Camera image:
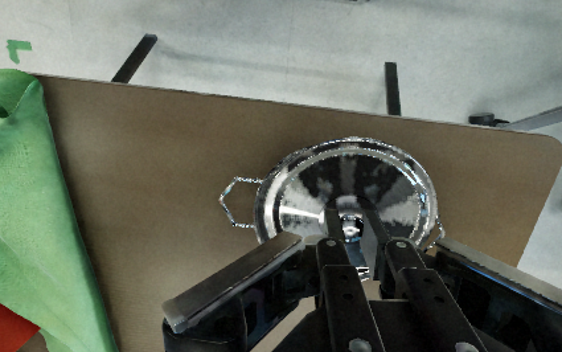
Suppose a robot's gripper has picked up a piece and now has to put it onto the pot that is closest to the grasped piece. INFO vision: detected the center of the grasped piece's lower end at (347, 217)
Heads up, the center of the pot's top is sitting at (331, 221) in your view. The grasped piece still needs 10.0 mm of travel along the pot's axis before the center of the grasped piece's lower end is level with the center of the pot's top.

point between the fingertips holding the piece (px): (348, 225)
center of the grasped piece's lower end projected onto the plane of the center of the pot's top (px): (346, 210)
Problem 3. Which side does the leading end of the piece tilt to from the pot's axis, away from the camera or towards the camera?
towards
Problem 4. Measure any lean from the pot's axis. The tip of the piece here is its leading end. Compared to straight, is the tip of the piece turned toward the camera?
Yes
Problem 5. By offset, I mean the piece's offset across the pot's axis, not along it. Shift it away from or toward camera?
Away
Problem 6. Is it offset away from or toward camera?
Toward
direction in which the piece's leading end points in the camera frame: [0.07, -0.51, 0.86]
